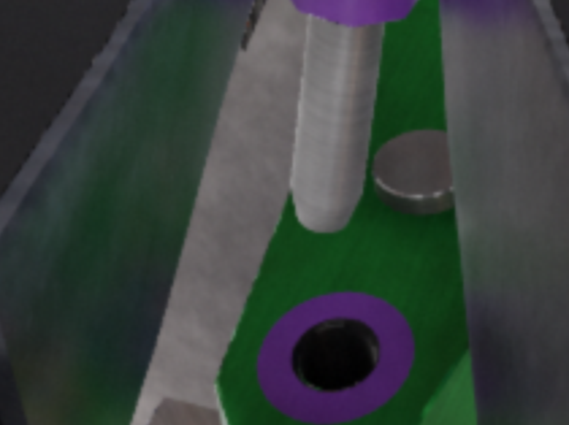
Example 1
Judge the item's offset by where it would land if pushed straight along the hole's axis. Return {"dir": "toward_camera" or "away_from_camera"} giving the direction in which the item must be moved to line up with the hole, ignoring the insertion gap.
{"dir": "toward_camera"}
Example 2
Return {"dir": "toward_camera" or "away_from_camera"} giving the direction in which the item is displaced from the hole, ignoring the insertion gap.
{"dir": "away_from_camera"}
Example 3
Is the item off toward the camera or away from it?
away
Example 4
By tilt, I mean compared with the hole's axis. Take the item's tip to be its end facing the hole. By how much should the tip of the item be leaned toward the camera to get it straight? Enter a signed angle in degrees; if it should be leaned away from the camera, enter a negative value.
3°
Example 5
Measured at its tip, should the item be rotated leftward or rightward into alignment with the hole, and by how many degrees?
Rightward, 12°
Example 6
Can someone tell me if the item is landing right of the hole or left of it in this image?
It's landing right of it.
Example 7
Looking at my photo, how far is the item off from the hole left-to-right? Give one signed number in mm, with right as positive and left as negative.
+0.9 mm
